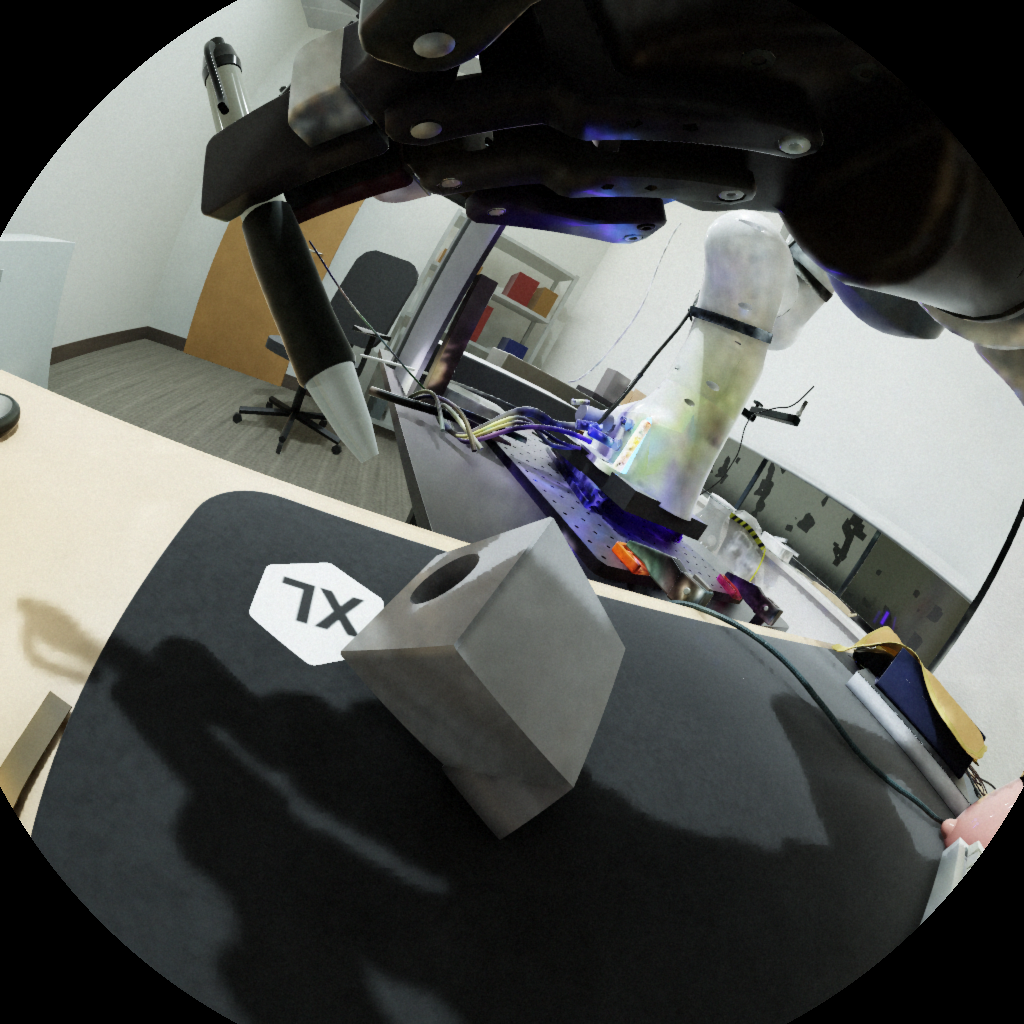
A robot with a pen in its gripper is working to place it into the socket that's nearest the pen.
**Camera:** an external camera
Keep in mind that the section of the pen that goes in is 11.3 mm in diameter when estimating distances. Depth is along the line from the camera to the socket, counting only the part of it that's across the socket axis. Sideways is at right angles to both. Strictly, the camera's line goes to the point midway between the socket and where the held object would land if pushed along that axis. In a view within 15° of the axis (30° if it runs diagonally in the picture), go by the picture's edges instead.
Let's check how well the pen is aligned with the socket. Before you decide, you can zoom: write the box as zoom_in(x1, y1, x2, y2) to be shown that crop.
zoom_in(240, 210, 760, 730)
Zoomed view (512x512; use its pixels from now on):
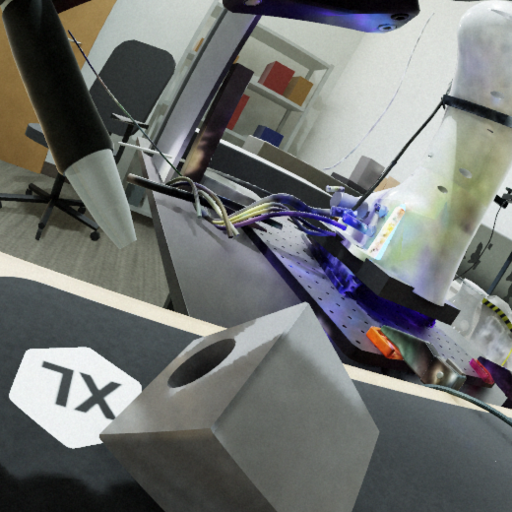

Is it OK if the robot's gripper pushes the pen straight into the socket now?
No. Swing the pen's back end 4° left and 3° away from the camera, pivoting on its leading end. Shift the pen 5.3 mm away from the camera. Then slide it straight in.

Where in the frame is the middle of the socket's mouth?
(201, 362)

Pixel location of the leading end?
(128, 244)

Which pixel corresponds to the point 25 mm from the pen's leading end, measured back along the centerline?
(72, 125)

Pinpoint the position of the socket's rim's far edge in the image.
(195, 353)

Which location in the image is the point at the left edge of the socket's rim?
(167, 385)

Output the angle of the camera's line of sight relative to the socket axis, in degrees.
74

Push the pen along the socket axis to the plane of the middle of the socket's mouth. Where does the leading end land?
(207, 367)

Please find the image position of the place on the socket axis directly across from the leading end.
(126, 247)
